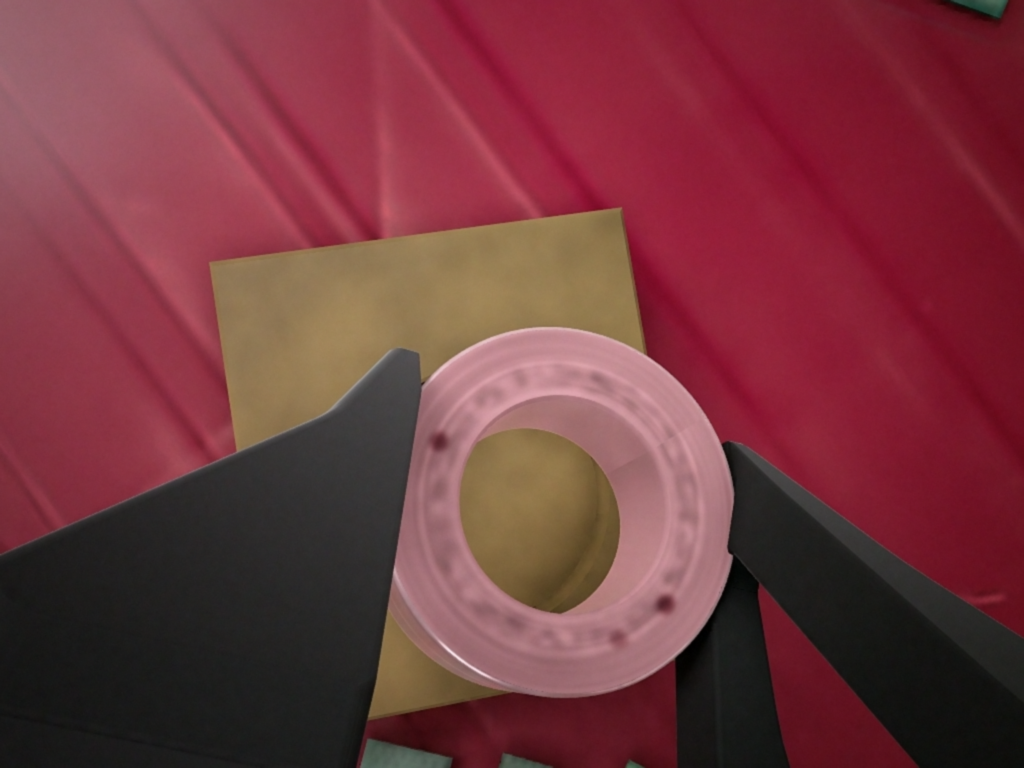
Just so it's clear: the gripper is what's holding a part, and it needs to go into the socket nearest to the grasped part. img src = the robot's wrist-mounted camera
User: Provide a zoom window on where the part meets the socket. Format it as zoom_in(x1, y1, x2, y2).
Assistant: zoom_in(170, 168, 770, 768)
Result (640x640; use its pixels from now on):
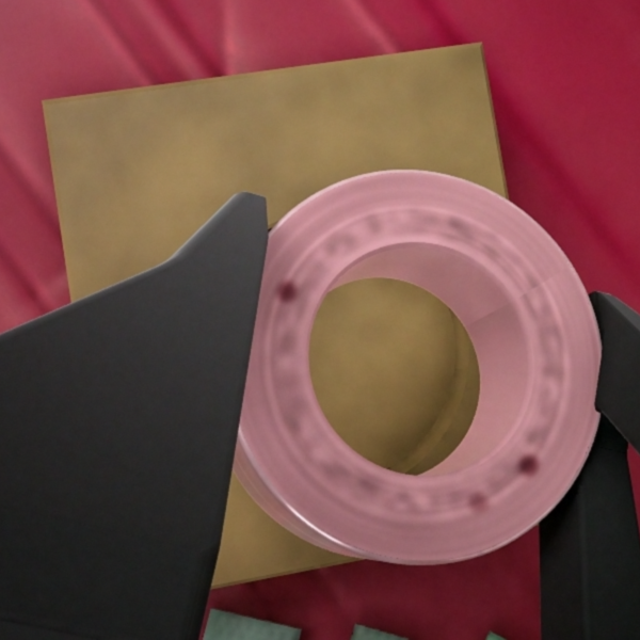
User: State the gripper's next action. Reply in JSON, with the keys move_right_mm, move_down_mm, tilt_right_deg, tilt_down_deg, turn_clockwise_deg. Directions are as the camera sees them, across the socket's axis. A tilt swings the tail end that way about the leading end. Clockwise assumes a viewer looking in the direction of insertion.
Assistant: {"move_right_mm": -3.3, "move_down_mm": -1.7, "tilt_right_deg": -7, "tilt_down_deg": 10, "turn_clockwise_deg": 0}
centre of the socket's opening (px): (329, 352)
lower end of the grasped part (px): (382, 377)
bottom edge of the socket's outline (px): (329, 496)
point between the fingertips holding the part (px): (412, 287)
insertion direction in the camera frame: [-0.12, 0.08, 0.99]
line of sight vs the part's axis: 16°
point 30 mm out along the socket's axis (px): (351, 361)
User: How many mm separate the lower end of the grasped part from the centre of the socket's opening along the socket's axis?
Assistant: Can't tell exactly when looking along the axis: roughly 22 to 39 mm. A look from the side would help.
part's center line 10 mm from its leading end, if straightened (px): (395, 382)
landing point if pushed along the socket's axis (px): (352, 363)
